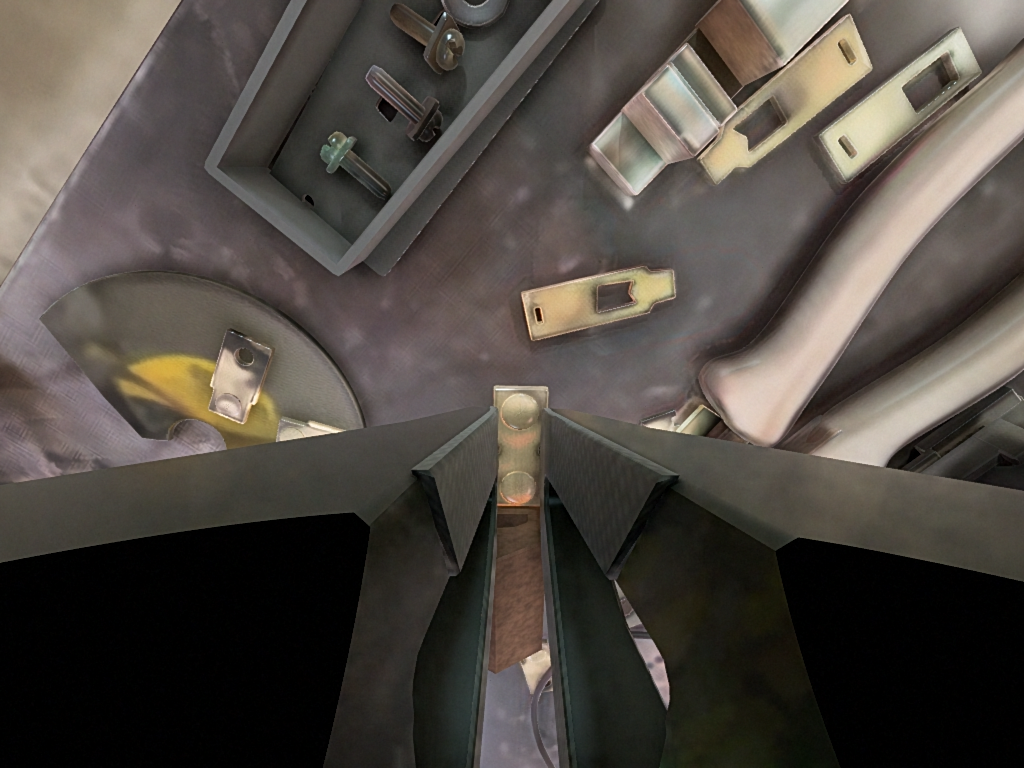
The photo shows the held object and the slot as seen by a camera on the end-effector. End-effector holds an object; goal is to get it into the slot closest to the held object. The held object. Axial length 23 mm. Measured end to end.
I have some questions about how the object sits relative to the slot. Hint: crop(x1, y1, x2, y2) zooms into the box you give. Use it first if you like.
crop(410, 300, 640, 530)
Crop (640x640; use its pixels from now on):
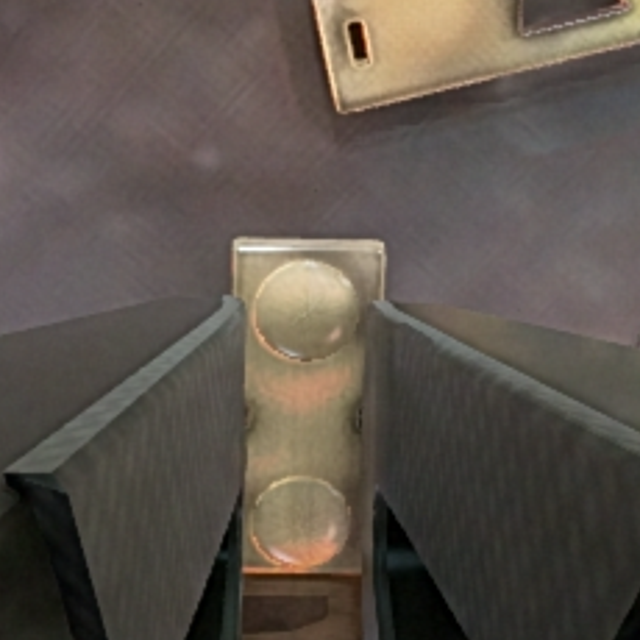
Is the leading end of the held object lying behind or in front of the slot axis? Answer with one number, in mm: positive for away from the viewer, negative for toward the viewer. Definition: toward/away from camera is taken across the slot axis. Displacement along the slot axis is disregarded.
+3.4
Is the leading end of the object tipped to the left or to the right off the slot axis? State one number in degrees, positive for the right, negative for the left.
-1
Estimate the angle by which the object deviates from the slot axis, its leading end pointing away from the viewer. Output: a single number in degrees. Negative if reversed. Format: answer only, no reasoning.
-4
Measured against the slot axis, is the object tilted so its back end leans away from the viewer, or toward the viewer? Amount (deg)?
Away, 4°
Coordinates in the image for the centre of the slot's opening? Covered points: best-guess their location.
[243, 613]
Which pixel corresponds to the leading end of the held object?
[299, 572]
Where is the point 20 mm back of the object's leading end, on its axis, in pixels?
[307, 296]
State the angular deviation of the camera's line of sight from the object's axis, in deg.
58°
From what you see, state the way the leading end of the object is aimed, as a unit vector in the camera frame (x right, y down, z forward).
[-0.02, 0.95, 0.30]
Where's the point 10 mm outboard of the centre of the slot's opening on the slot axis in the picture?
[243, 482]
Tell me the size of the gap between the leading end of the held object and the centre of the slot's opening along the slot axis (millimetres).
0.9 mm
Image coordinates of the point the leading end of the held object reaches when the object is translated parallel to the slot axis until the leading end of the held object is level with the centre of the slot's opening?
[299, 582]
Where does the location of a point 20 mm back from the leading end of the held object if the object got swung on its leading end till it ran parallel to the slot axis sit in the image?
[305, 303]
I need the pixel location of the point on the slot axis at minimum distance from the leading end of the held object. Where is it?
[243, 603]
